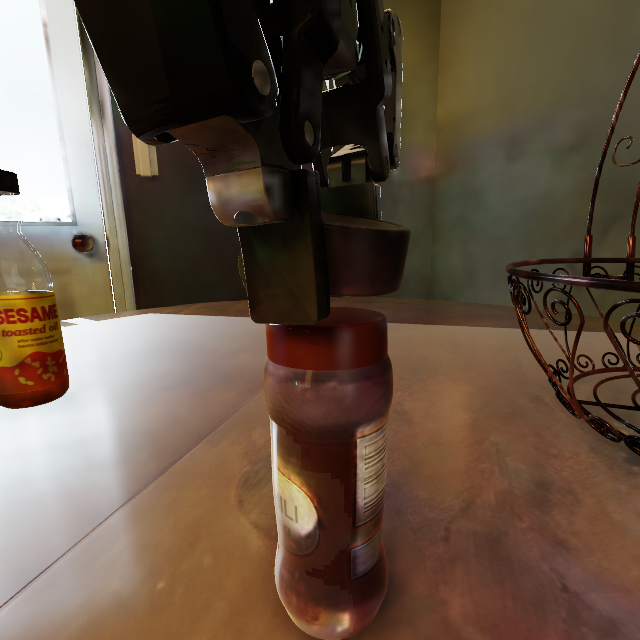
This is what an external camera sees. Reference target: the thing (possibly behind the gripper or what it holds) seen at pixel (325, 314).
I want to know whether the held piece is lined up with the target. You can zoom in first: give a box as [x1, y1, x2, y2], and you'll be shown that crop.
[160, 110, 420, 370]
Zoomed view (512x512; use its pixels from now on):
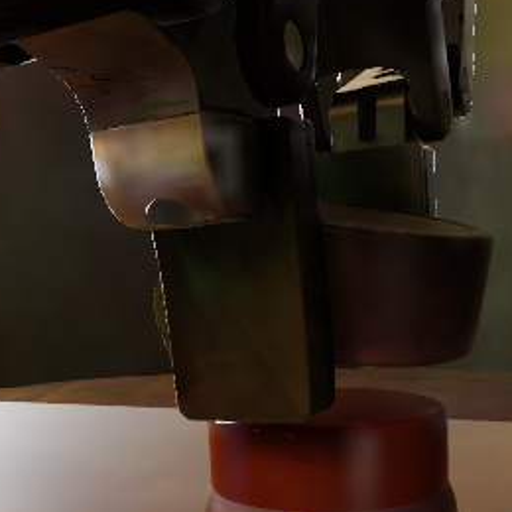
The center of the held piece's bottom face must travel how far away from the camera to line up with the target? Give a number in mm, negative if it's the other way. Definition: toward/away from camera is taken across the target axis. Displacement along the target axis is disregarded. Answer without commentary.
0
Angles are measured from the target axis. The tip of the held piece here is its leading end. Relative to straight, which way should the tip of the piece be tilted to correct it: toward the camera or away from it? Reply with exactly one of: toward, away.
toward
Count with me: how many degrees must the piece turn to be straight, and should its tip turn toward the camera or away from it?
9 degrees, toward the camera.
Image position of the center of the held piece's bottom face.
(325, 326)
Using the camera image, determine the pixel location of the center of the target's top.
(326, 402)
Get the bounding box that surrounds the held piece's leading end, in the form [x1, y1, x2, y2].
[175, 293, 473, 371]
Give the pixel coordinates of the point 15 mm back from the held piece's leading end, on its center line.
(336, 236)
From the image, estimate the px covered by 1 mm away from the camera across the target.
1.0
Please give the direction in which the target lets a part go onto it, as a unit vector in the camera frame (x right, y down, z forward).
[0.02, 0.98, 0.20]
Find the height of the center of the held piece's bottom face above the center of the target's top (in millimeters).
13 mm
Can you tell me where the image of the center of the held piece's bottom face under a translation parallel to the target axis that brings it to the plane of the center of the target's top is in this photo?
(326, 402)
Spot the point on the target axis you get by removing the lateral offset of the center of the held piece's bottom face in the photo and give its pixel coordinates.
(325, 326)
